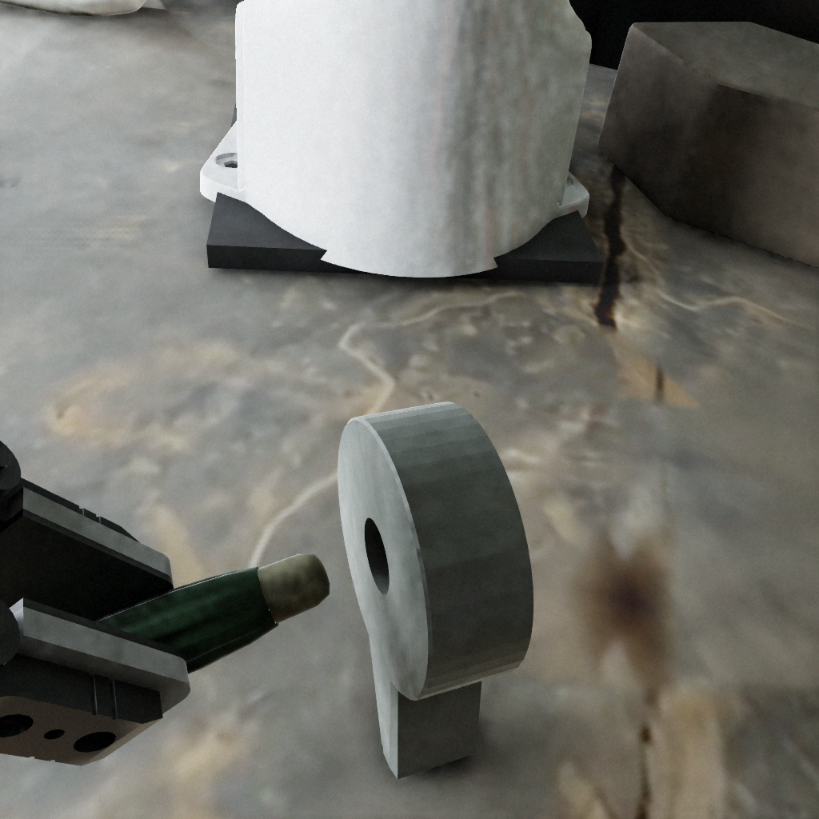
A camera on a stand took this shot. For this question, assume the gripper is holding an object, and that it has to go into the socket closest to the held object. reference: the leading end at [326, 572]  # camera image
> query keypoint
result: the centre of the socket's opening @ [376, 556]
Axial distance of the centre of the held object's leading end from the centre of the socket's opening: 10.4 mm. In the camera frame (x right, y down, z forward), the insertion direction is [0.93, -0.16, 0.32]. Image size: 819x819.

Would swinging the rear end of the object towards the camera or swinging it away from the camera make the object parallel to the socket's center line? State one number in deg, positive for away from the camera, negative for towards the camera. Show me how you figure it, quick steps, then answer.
If it were straight, the object would be seen about 80° from end-on
It's seen about 92° from end-on
Its rear end leans 92 - 80 = 12° away from the camera, so its leading end points towards the camera
Final answer: -12
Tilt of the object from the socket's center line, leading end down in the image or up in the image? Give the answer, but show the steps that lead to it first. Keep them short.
Leading end at [326, 572]
30 mm back along its center line: [182, 630]
If it were straight, that would be at [173, 608]
The difference has a component of 24.2 px down in the image
At about 5.29 px/mm, that's 24.2 / 5.29 = 4.6 mm
Its rear end leans asin(4.6 / 30) = 9° that way, so its leading end points up in the image
Final answer: Up
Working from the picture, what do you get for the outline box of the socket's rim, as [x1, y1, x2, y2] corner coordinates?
[364, 517, 389, 595]
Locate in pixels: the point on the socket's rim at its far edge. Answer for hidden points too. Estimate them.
[367, 558]
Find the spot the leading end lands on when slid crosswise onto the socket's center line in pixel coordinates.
[327, 567]
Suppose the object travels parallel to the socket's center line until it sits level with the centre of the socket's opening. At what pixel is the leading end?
[375, 560]
